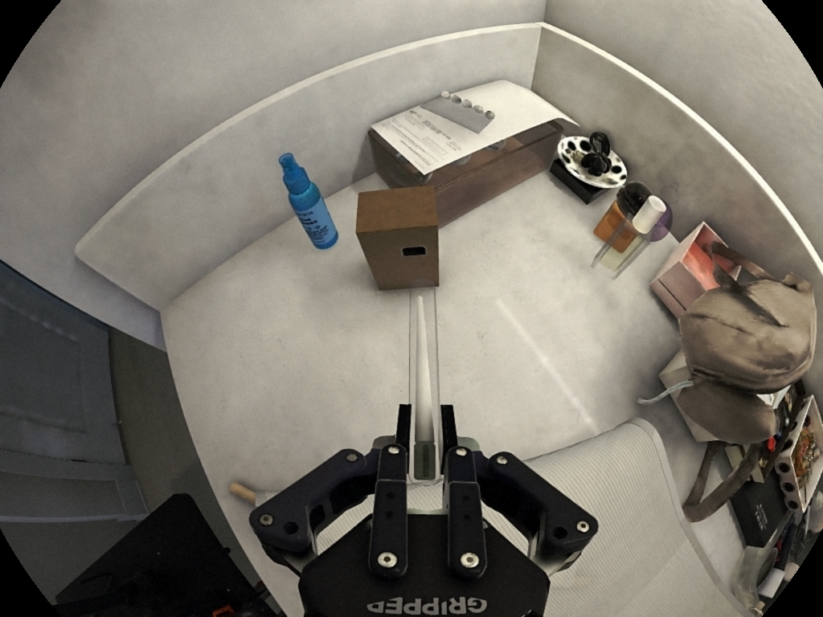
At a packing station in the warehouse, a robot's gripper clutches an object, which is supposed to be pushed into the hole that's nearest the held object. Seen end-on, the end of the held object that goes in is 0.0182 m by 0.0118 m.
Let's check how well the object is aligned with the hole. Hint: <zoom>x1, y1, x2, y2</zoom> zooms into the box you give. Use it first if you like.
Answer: <zoom>340, 210, 530, 400</zoom>
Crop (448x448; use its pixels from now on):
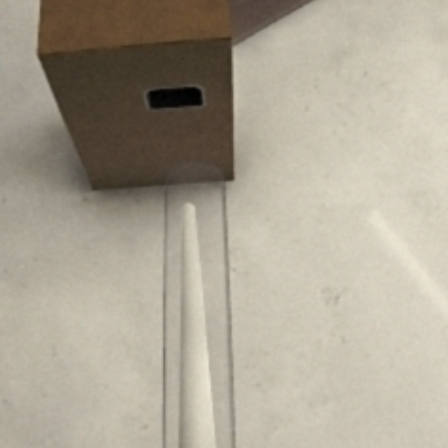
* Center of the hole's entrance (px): (174, 98)
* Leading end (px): (194, 169)
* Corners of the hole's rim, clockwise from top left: (145, 90), (201, 85), (203, 105), (149, 109)
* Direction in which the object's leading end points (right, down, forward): [0.00, -0.84, 0.55]
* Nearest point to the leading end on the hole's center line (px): (178, 182)
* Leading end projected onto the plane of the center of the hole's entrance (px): (188, 84)
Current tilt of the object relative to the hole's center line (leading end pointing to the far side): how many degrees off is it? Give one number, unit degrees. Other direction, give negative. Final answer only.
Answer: +11
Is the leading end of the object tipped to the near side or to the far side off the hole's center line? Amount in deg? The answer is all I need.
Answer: Far side, 11 degrees
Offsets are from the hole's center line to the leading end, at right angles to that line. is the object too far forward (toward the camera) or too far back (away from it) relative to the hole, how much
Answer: too far forward, 8.1 mm
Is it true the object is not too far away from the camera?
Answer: Yes
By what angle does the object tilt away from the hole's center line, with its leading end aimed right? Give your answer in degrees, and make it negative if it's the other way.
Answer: +2
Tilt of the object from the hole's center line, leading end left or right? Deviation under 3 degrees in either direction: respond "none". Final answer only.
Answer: none
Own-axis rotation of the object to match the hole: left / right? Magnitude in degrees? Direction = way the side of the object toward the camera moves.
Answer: Left, 10 degrees
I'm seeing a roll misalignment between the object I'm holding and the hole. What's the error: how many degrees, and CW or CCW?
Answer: 10° CW
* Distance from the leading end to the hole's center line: 0.95 cm
